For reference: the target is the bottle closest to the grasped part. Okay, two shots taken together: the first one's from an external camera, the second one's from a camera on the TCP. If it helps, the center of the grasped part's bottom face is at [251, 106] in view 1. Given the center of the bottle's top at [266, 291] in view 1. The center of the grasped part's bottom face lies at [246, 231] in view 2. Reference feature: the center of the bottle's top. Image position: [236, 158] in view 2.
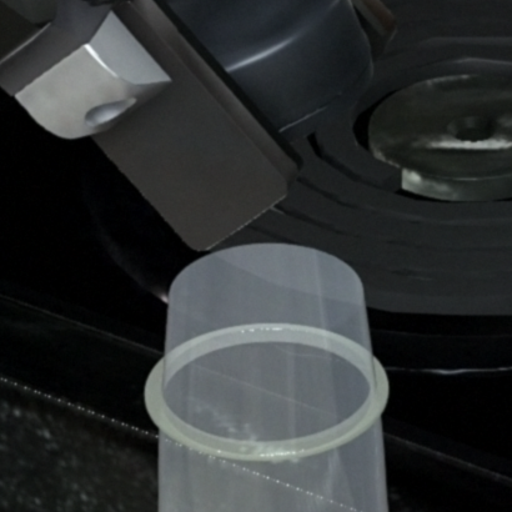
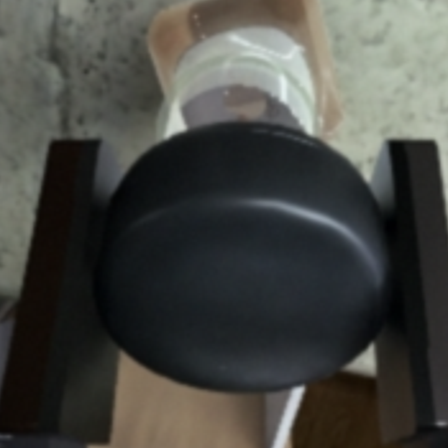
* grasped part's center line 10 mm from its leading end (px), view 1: [231, 49]
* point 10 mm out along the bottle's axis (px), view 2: [234, 174]
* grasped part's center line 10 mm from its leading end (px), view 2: [243, 280]
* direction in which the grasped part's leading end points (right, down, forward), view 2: [-0.01, -0.60, 0.80]
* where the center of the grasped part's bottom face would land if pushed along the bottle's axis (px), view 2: [250, 159]
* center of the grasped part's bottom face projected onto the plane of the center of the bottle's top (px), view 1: [258, 300]
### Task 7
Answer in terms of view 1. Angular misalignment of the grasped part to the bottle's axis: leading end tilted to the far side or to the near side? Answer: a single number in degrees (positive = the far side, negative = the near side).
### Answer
-7
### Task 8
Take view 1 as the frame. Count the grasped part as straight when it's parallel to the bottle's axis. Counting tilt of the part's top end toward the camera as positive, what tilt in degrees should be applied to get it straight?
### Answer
7°
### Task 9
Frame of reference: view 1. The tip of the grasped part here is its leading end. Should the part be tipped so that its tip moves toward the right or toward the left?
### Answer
Its tip should move toward the left.
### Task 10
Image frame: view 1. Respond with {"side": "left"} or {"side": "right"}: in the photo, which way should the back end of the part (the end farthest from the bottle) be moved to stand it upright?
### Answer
{"side": "right"}
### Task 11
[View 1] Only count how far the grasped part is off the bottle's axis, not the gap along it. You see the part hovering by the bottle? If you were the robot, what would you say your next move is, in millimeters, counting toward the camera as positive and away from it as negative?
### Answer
-2.6 mm
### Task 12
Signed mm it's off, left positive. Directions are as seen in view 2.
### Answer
-2.9 mm
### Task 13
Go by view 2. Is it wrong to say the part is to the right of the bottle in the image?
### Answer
No
